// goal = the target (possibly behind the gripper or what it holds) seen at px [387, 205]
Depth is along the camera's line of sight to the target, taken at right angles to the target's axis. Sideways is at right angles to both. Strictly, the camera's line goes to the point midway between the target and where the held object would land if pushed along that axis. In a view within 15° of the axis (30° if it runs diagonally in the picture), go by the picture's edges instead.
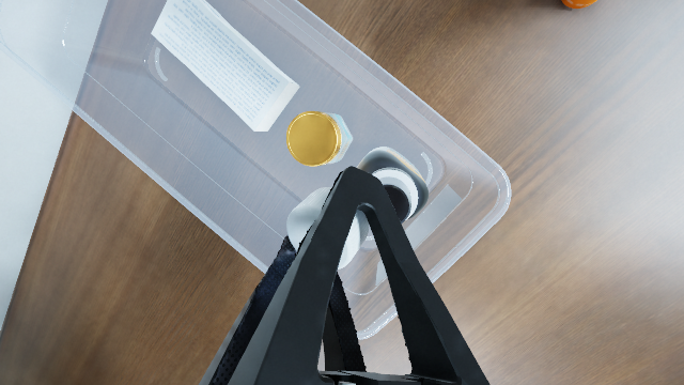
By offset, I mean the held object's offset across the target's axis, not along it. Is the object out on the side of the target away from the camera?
Yes
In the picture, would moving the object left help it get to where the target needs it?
No
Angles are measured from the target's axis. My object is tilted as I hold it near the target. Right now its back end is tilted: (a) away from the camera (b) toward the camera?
a
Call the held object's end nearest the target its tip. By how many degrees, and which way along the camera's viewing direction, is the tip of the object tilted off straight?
22° toward the camera
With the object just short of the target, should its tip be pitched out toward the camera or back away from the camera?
Back away from the camera
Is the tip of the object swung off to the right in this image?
Yes.
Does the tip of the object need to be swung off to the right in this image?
No.
